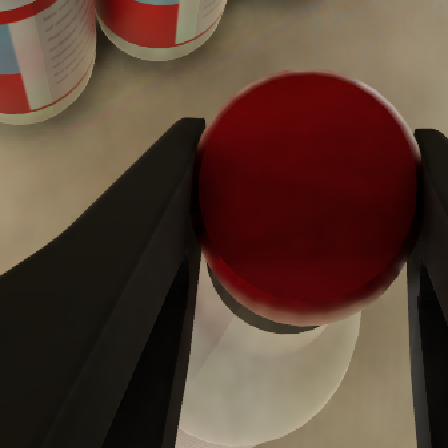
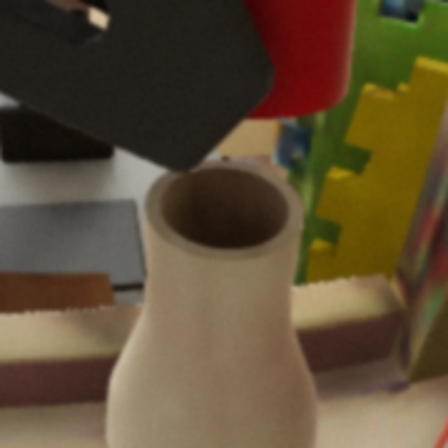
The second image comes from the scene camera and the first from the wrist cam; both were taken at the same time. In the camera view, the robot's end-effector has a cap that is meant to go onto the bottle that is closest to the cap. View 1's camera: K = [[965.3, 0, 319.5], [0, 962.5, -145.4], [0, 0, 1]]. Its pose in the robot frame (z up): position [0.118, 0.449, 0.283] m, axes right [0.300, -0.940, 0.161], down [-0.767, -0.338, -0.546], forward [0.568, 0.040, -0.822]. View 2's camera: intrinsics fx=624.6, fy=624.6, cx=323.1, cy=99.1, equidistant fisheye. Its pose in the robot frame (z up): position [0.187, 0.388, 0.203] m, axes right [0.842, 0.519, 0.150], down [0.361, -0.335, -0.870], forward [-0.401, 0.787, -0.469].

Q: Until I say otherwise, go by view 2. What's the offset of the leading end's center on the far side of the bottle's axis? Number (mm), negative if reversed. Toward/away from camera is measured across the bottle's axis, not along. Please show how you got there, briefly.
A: View 2: leading end at [240, 79], bottle at [224, 205]
View 1: leading end at [306, 205], bottle at [286, 244]
Let g be the gap along the axis, d the offset away from view 2's camera, and s the offset to the right in view 2
s ≈ 0.5 mm
In view 2 it looks 14.6 mm out along the axis: 0.78 g + 0.63 d = 14.6
In view 1 it looks 4.7 mm out along the axis: 0.24 g - 0.75 d + 0.62 s = 4.7
Solving: g = 18.6 mm, d = 0.1 mm
Final answer: 0.1
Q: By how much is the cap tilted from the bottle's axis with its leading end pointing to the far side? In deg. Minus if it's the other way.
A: -9
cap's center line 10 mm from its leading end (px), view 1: [307, 189]
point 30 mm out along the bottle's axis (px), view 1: [324, 183]
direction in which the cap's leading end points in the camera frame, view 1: [-0.02, 0.48, 0.87]
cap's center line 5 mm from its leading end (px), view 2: [242, 37]
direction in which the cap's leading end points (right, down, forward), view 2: [-0.10, 0.94, 0.33]
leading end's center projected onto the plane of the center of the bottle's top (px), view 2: [228, 205]
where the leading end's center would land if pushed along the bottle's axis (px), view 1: [285, 240]
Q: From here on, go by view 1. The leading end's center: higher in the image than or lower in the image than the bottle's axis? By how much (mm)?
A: higher, 0.5 mm
